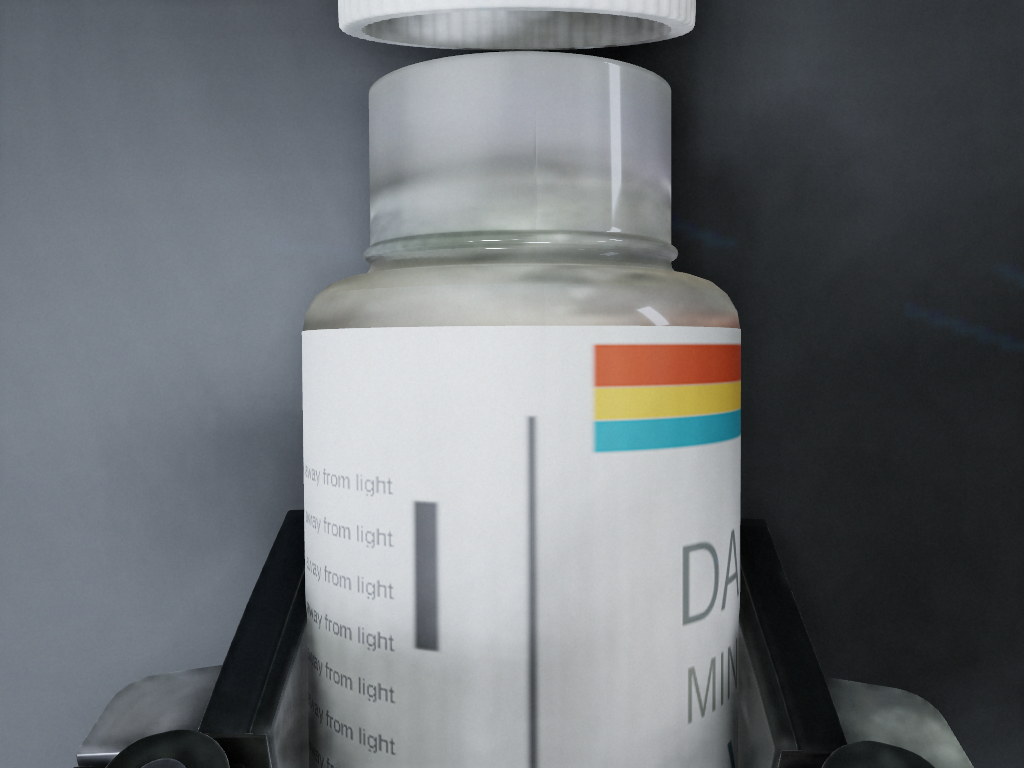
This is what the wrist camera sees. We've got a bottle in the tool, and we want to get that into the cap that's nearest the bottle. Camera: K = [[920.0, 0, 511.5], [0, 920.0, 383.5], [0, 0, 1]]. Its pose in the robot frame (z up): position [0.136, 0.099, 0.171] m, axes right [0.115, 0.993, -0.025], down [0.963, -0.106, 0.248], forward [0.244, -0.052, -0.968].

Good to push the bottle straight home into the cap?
No. Swing the bottle's tail end 12° to the far side, pivoting on its leading end. Move the bottle 1 mm to the near side. Then slide it straight in.
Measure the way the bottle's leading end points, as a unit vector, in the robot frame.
[-0.97, 0.10, -0.21]
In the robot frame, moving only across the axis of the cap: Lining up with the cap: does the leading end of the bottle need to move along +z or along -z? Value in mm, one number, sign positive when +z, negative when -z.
+1
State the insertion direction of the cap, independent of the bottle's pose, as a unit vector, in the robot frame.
[-0.99, 0.11, 0.00]
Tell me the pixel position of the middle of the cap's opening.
[516, 32]
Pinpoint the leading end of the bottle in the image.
[519, 99]
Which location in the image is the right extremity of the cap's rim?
[671, 32]
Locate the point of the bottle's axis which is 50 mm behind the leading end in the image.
[521, 526]
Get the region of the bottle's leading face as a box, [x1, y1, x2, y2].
[368, 51, 670, 134]
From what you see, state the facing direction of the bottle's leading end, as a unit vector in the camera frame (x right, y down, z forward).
[-0.01, -1.00, -0.04]
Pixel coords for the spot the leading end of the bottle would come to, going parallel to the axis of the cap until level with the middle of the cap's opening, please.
[519, 33]
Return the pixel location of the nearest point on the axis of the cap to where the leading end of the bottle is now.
[516, 99]
